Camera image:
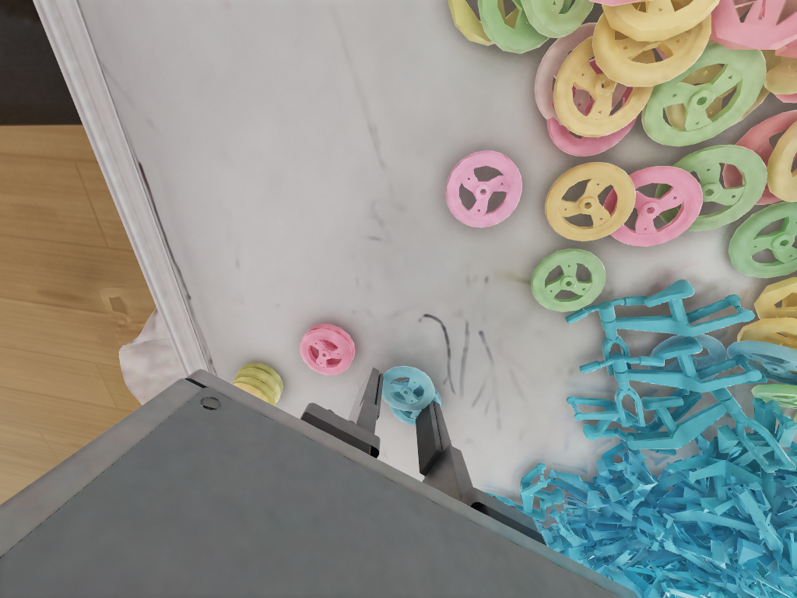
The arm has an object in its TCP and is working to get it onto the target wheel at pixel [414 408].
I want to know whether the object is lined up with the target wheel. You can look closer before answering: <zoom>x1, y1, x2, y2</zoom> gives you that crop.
<zoom>330, 270, 510, 450</zoom>
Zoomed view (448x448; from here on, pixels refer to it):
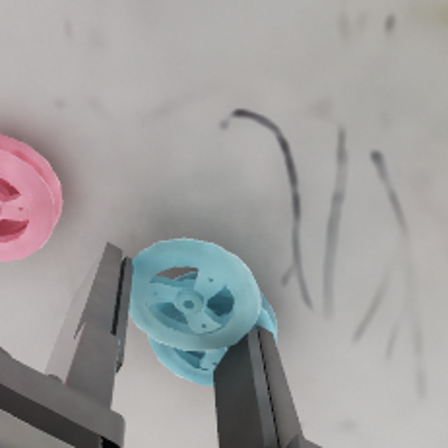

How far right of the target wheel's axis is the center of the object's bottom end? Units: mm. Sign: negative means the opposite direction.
-6.3

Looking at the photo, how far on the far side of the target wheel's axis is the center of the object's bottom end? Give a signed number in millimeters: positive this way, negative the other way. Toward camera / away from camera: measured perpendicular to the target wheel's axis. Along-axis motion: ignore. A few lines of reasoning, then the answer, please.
Leading end at (192, 288), target wheel at (209, 344)
Gap along the axis ≈ 1.4 mm
Pushed straight on, it lands at (193, 284)
Its miss has a component of 54.4 px closer to the camera
Scale that way ≈ 3.24 px/mm
Offset = 54.4 / 3.24 = 16.8 mm
Answer: -16.8

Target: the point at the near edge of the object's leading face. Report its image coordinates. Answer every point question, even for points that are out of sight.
(201, 236)

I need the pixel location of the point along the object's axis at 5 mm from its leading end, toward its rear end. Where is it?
(188, 304)

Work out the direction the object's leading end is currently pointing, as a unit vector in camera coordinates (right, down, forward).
[0.17, -0.47, 0.87]

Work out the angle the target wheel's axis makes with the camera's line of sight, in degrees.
46°

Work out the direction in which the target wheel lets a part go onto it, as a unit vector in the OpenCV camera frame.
[0.18, -0.46, 0.87]
